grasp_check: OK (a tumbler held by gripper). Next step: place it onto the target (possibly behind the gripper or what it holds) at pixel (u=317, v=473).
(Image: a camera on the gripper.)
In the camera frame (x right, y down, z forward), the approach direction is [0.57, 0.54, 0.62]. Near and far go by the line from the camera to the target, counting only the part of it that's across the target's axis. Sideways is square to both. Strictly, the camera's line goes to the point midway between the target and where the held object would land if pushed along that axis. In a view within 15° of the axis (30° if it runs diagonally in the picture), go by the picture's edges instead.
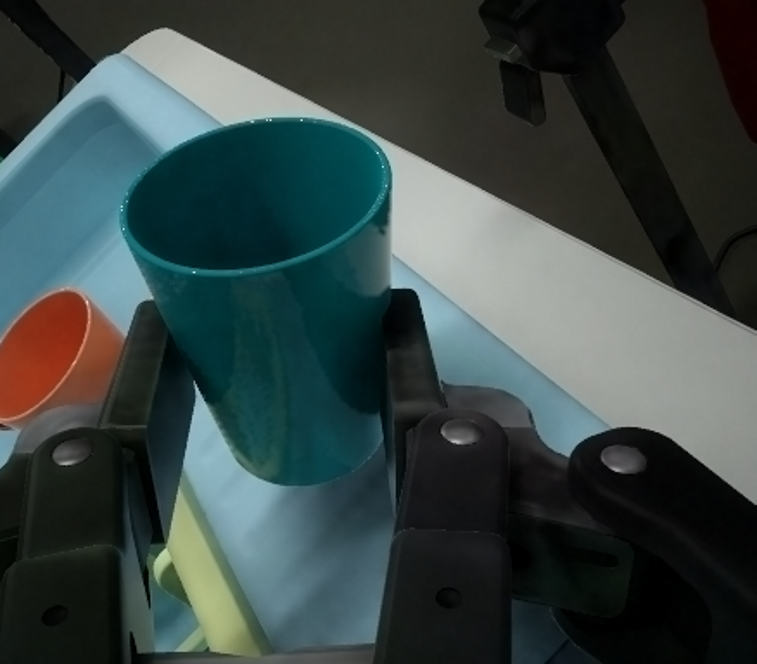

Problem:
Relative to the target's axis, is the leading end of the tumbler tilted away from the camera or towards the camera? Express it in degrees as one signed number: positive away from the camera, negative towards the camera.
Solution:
13
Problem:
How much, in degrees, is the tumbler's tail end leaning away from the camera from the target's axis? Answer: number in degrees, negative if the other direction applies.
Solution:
-13
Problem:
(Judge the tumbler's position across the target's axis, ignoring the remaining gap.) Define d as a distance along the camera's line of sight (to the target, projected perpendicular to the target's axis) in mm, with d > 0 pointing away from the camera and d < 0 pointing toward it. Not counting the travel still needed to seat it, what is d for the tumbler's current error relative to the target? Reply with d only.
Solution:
-4.4
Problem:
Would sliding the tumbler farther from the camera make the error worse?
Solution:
No
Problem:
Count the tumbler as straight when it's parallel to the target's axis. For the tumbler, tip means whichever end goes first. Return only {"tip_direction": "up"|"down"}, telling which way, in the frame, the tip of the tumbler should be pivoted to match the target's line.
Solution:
{"tip_direction": "up"}
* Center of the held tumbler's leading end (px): [307, 422]
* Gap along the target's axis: 1.46 cm
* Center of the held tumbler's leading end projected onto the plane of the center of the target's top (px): [349, 457]
